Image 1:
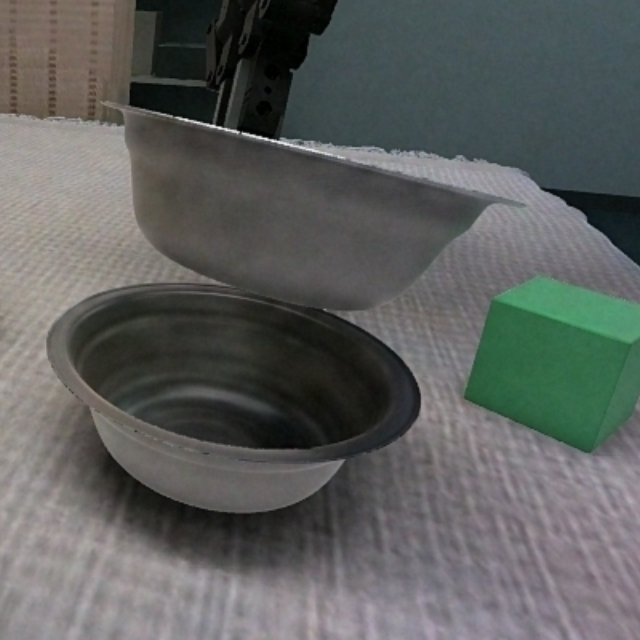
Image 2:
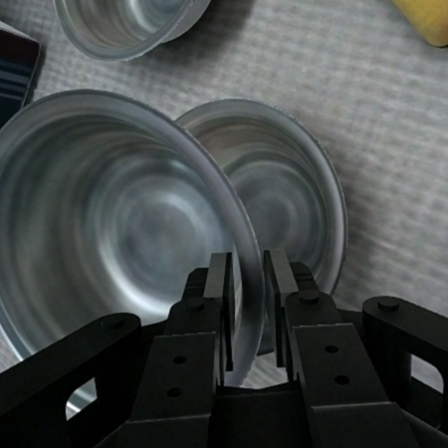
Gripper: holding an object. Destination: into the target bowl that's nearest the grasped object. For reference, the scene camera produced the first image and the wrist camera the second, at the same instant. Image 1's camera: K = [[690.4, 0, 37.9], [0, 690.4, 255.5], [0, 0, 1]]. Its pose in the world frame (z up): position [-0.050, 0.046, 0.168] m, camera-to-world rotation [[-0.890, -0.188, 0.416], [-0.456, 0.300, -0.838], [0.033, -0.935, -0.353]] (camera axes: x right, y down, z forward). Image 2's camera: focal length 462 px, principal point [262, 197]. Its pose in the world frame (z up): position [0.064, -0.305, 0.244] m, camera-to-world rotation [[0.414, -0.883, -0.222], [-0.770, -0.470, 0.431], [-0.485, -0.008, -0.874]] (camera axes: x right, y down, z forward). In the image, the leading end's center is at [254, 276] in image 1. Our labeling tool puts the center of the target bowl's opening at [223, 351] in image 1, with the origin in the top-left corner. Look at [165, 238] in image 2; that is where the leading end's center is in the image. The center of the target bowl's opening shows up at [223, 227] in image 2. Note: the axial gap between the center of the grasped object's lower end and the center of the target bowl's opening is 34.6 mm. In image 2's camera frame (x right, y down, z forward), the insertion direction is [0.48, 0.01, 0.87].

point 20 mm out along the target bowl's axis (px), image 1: [229, 303]
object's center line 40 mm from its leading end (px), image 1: [290, 163]
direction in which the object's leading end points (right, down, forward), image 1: [-0.23, 0.95, 0.22]
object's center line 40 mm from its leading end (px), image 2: [107, 267]
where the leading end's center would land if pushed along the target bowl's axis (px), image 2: [209, 234]
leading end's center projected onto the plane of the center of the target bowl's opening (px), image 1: [240, 363]

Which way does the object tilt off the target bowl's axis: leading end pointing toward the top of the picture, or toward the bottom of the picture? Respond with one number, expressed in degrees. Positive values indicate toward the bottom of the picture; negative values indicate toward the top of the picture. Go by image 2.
-12.5

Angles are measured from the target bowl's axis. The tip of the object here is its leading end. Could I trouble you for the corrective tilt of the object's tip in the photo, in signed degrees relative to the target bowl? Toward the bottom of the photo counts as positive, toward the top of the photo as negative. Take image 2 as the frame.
+12.5°

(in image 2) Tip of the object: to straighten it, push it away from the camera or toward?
Toward

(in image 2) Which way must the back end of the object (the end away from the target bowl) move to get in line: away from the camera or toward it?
Away from the camera

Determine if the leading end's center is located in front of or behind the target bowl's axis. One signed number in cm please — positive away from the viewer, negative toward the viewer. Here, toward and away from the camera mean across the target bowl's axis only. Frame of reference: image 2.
0.94

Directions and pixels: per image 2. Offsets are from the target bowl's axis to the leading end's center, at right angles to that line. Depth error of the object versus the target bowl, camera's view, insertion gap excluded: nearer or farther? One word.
farther
